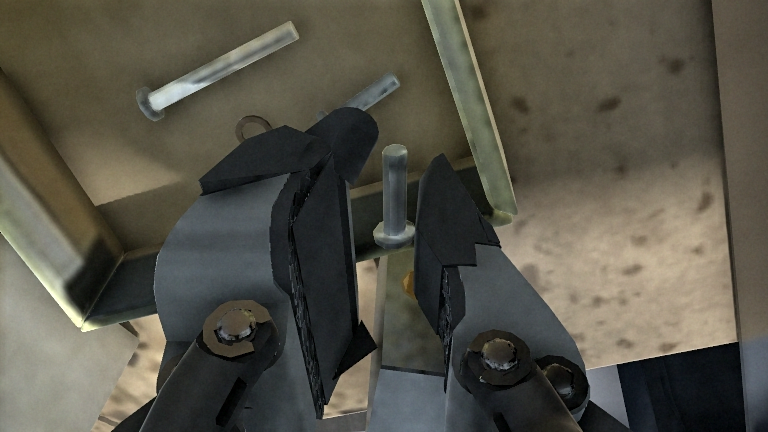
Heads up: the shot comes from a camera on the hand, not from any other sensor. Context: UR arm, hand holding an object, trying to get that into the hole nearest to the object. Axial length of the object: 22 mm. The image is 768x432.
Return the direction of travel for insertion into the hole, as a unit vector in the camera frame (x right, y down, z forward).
[-0.14, 0.83, 0.55]
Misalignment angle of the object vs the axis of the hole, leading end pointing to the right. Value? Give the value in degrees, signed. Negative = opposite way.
8
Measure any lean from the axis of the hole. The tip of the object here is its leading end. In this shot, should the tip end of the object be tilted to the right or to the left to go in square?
It should be tilted to the left.
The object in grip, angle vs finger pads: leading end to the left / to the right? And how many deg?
Left, 1 degree
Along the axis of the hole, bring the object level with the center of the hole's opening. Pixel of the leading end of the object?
[387, 272]
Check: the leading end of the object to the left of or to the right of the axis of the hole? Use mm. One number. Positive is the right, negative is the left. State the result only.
-10.0
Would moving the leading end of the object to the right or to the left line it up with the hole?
Right
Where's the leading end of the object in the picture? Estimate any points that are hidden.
[394, 236]
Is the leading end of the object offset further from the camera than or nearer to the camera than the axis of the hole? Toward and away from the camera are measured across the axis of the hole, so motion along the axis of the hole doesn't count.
Further
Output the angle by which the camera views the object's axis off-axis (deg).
49 degrees
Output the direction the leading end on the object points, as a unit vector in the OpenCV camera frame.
[0.01, 0.78, 0.63]
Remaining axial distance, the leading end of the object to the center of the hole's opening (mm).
10.6 mm
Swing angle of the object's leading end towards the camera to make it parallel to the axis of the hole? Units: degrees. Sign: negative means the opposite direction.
7
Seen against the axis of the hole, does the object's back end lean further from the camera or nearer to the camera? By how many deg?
Nearer, 7 degrees
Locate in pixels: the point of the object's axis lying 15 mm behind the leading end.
[394, 181]
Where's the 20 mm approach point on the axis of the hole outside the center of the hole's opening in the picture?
[446, 213]
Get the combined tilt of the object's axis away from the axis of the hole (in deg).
10 degrees
